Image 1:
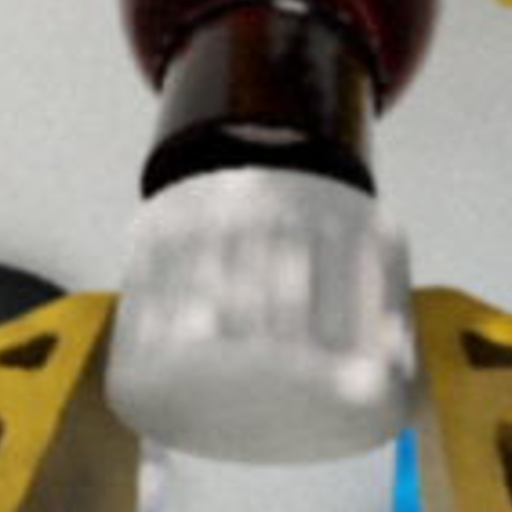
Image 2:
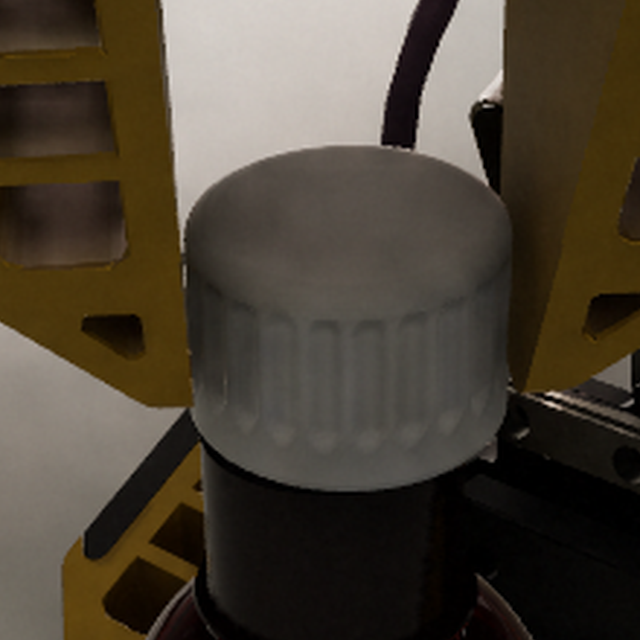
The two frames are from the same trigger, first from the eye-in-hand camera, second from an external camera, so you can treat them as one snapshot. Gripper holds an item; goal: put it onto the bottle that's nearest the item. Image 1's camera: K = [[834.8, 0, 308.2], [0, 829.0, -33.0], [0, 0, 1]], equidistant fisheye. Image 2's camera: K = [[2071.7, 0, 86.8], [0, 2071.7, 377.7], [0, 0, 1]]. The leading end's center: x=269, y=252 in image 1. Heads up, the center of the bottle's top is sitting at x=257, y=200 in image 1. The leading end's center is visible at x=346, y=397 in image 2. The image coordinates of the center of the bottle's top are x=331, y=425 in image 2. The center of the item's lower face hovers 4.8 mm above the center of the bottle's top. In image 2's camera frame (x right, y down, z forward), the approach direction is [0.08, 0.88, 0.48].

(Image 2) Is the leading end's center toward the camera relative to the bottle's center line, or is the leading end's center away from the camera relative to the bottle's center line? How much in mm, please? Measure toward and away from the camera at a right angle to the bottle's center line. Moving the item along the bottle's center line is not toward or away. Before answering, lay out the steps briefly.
Image 2: leading end at x=346, y=397, bottle at x=331, y=425
Image 1: leading end at x=269, y=252, bottle at x=257, y=200
Let g be the gap along the axis, d the offset away from image 2's camera, and s the offset to the right in image 2
s ≈ 1.6 mm
In image 2 it looks 2.6 mm out along the axis: 0.86 g + 0.5 d = 2.6
In image 1 it looks 5.6 mm out along the axis: 0.75 g - 0.66 d - 0.05 s = 5.6
Solving: g = 4.8 mm, d = -3.1 mm
=> toward, 3.1 mm
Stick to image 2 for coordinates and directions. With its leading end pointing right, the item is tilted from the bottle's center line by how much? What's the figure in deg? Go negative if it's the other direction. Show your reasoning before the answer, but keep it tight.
Leading end at x=346, y=397
20 mm back along its center line: x=346, y=213
If it were straight, that would be at x=343, y=203
The difference has a component of 2.8 px right
At about 11.24 px/mm, that's 2.8 / 11.24 = 0.2 mm
Its tail end leans asin(0.2 / 20) = 1° that way, so its leading end points left
=> -1
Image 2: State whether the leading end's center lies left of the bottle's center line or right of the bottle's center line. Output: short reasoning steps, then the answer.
Leading end at x=346, y=397, bottle at x=331, y=425
Gap along the axis ≈ 4.8 mm
Pushed straight on, it lands at x=347, y=441
Its miss has a component of 16.2 px right
Scale that way ≈ 10.44 px/mm
Offset = 16.2 / 10.44 = 1.6 mm
=> right
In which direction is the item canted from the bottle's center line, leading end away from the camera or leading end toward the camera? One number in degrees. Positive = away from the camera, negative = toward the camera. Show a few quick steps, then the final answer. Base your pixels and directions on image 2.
If it were straight, the item would be seen about 61° from end-on
It's seen about 55° from end-on
Its tail end leans 61 - 55 = 6° toward the camera, so its leading end points away from the camera
=> 6
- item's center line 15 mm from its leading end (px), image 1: x=261, y=379
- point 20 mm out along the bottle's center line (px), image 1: x=241, y=357
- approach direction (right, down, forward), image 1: [0.03, -0.54, 0.84]
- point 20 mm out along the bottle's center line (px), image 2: x=326, y=238
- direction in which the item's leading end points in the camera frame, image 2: [0.07, 0.83, 0.56]
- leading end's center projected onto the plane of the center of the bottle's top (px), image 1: x=272, y=218
